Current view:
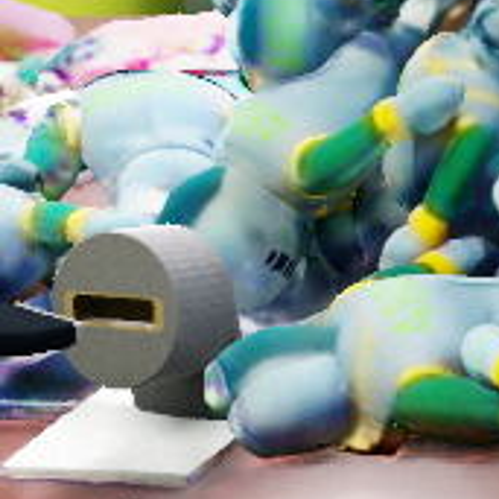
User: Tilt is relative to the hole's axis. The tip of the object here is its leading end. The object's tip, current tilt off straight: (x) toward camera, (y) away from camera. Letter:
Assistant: x
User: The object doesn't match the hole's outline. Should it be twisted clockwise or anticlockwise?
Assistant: anticlockwise
